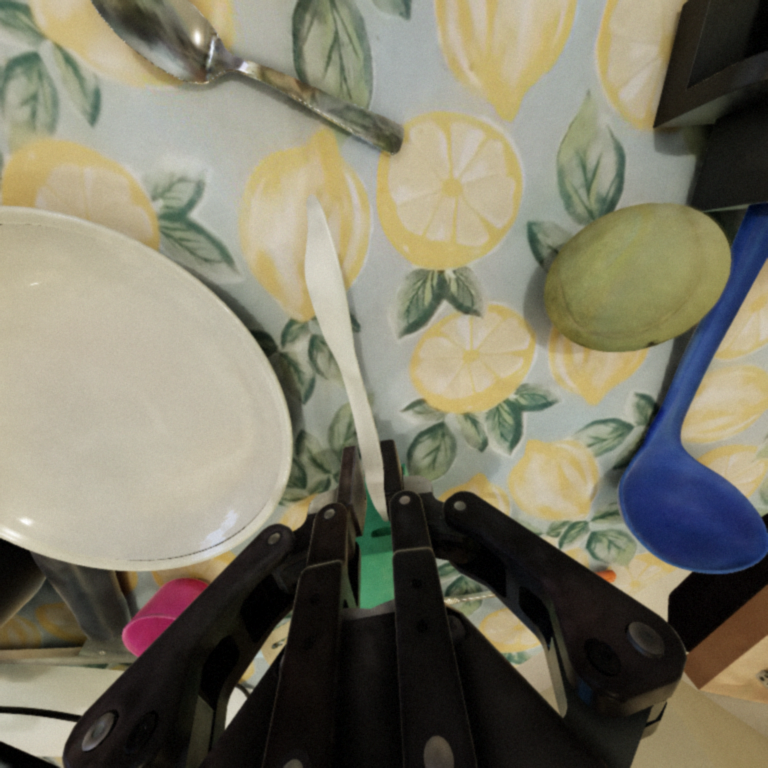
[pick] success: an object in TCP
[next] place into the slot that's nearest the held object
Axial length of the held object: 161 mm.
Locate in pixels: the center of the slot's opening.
(383,531)
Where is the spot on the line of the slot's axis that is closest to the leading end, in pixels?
(382,529)
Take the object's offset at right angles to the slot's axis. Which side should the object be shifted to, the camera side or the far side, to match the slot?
The camera side, 4.9 mm.
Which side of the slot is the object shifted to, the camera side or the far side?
The far side, 4.9 mm.
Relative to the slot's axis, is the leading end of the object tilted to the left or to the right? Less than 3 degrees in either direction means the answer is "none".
left
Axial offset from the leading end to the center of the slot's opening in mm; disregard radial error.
1.7 mm
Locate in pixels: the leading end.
(386,519)
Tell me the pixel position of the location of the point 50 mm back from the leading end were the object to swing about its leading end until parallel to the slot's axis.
(357,448)
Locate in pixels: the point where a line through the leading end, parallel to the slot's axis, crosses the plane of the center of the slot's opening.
(387,521)
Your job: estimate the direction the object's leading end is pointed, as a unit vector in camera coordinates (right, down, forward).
[0.19, 0.93, 0.32]
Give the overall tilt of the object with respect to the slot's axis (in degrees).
7 degrees
